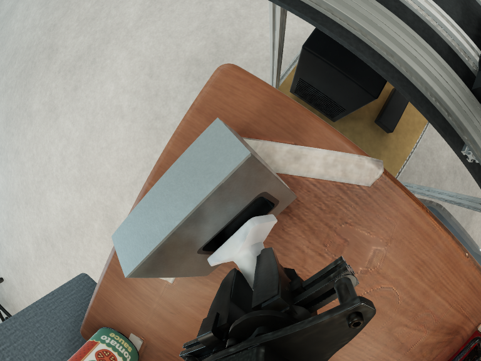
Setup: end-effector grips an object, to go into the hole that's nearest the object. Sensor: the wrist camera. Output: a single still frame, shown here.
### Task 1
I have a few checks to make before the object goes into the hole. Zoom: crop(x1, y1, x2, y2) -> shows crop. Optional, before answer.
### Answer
crop(170, 170, 310, 310)
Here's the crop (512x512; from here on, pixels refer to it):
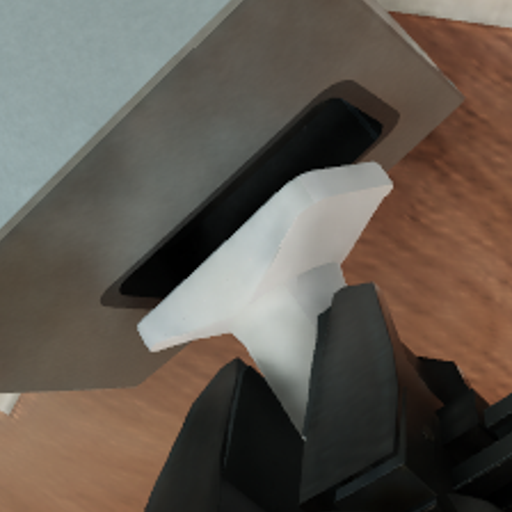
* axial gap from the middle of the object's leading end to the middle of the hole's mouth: 6 mm
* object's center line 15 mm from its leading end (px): (299, 321)
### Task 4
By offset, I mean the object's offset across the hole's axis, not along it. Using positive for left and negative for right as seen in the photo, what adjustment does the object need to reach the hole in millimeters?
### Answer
-4 mm
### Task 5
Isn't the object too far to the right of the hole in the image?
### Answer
No
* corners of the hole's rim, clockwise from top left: (108, 294), (330, 91), (389, 128), (196, 301)
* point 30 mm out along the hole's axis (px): (354, 347)
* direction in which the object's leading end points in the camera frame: [-0.51, -0.74, 0.44]
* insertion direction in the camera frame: [-0.53, -0.67, 0.52]
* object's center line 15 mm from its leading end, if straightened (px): (302, 317)
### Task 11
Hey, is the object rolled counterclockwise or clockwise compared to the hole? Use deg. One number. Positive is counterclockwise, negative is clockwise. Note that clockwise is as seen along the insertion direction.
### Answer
17
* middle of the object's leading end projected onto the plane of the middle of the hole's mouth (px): (236, 223)
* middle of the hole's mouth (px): (255, 209)
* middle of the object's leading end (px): (253, 248)
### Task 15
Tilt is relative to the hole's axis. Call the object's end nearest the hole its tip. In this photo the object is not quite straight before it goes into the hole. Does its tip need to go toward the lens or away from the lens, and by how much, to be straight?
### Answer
Away from the lens, 6°
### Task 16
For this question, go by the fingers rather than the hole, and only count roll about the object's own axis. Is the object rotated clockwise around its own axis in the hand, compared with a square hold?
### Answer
no
